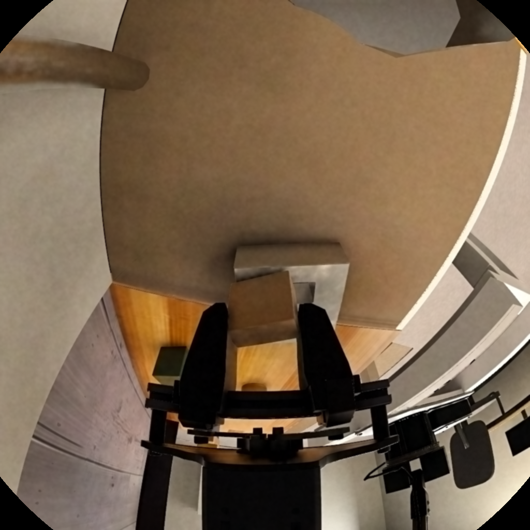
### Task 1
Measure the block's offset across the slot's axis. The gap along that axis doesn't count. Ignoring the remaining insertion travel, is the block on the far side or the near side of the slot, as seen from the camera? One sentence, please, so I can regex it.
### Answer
It is on the near side.
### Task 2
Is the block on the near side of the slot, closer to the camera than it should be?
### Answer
Yes
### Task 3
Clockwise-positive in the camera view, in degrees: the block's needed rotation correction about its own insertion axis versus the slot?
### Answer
15°
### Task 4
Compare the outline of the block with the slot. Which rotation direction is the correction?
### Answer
Clockwise
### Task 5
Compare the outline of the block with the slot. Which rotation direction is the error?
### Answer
Counterclockwise
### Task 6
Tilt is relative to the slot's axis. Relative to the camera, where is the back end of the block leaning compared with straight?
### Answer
Away from the camera
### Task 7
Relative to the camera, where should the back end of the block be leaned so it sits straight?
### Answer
Toward the camera
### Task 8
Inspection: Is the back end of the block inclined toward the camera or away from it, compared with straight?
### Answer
The back end is inclined 4° away from the camera.
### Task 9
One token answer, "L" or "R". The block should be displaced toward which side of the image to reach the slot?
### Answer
R
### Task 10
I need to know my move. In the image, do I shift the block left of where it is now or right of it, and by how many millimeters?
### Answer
Right of it, 11.4 mm
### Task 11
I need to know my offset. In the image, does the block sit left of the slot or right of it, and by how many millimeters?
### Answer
Left of it, 11.4 mm
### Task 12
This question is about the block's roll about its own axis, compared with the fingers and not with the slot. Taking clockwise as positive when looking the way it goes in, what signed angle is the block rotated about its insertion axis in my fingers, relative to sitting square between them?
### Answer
-15°
